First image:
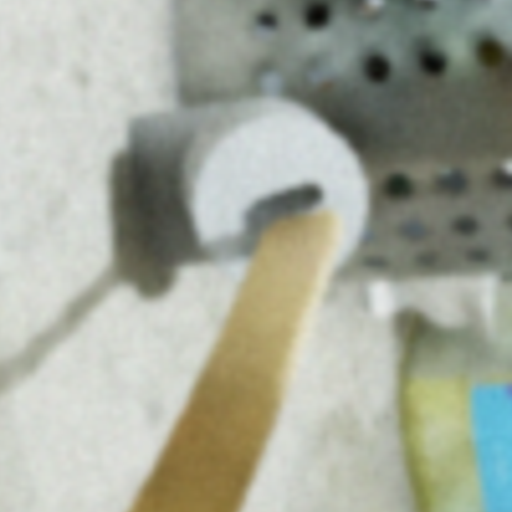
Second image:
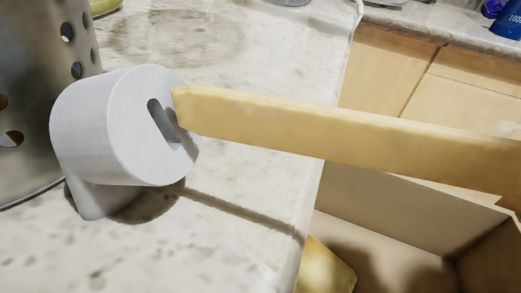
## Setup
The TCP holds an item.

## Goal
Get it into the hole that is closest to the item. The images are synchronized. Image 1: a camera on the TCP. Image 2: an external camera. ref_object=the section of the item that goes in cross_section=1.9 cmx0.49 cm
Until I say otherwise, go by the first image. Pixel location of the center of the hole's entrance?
[280, 205]
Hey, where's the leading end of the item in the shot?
[307, 220]
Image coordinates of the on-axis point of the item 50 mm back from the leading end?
[274, 306]
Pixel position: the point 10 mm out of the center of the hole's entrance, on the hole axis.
[287, 216]
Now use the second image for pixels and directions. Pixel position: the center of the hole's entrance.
[164, 125]
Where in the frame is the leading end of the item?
[175, 106]
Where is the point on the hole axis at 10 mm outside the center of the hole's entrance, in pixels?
[188, 123]
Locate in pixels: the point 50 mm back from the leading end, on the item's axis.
[328, 135]
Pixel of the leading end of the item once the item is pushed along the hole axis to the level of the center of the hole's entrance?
[165, 108]
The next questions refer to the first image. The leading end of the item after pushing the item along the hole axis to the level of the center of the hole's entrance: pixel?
[303, 216]
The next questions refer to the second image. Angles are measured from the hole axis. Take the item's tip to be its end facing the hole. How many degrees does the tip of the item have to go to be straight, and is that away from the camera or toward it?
7.9°, away from the camera
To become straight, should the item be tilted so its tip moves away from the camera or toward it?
It should be tilted so its tip moves away from the camera.
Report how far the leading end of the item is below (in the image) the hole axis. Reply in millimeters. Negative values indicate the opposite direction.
-5.7
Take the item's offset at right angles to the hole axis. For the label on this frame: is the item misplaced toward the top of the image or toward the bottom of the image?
Top
